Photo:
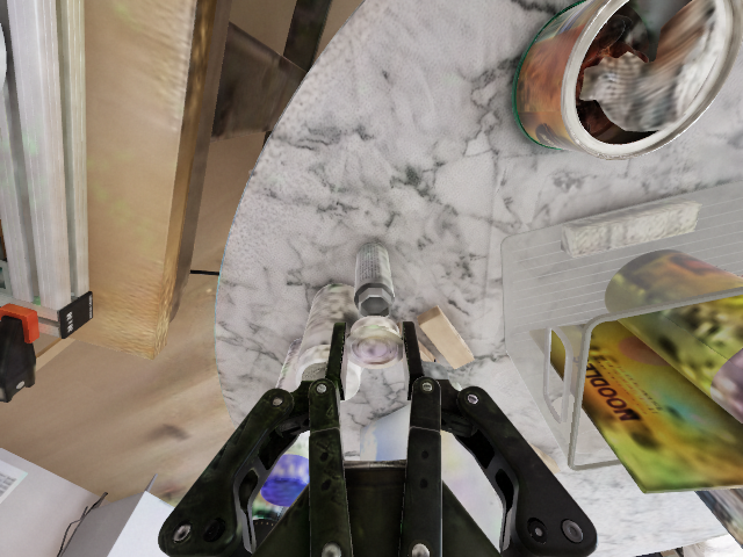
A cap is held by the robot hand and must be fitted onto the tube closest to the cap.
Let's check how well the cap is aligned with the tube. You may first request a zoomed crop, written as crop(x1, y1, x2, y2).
crop(320, 250, 440, 370)
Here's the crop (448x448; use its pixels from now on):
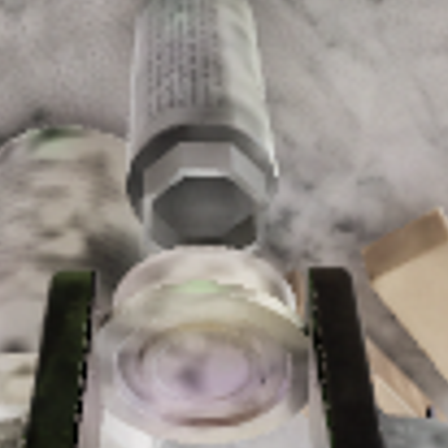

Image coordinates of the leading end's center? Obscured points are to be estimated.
[204, 308]

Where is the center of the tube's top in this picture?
[204, 221]

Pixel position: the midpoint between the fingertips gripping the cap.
[201, 304]

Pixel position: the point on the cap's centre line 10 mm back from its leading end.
[202, 358]

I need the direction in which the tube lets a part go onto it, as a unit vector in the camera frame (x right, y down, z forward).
[-0.02, -0.49, 0.87]

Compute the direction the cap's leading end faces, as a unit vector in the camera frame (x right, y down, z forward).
[0.03, -0.61, 0.79]

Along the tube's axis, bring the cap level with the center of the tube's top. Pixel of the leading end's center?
[200, 214]

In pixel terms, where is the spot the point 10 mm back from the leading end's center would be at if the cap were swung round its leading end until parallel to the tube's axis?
[206, 351]

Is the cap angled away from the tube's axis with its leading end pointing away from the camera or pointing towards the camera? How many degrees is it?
Towards, 8.6°

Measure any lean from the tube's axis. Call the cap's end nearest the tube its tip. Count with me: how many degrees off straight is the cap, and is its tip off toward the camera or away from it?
8.6 degrees, toward the camera.

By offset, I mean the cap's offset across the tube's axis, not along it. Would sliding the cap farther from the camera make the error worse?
No

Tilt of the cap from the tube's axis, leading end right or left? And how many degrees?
Right, 3.1°
